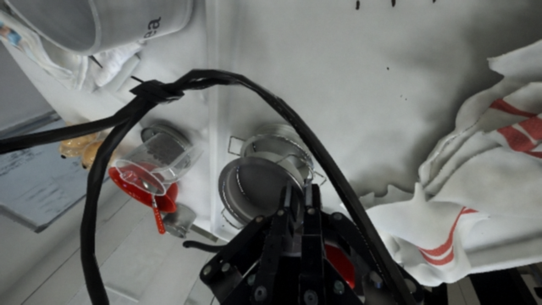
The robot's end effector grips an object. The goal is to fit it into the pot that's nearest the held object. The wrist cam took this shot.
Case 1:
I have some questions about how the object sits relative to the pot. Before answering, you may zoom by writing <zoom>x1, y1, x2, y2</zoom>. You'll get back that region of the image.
<zoom>190, 110, 330, 250</zoom>
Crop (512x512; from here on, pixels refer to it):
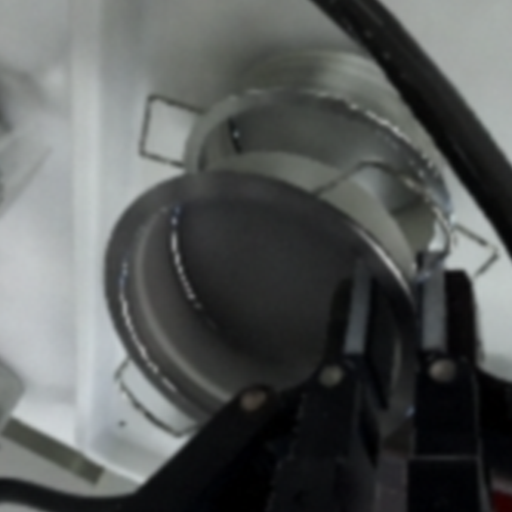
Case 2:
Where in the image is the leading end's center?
(287, 269)
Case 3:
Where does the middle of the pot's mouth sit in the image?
(310, 204)
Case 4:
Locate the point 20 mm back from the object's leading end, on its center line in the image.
(265, 307)
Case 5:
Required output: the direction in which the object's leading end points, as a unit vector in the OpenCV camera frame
[0.32, -0.41, 0.86]
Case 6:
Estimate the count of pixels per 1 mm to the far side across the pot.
1.8
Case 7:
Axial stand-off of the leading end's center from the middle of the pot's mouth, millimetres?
28.8 mm
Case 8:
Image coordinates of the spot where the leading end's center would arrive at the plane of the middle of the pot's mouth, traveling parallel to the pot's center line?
(312, 205)
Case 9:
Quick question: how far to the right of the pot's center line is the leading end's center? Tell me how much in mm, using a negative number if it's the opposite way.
0.8
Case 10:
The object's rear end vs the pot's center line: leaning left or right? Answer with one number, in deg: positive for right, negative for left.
-6
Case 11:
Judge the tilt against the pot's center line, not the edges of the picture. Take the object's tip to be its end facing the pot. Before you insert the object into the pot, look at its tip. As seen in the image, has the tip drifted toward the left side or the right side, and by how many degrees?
The right side, 6 degrees
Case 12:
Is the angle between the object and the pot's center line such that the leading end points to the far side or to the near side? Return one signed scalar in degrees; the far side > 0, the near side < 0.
16
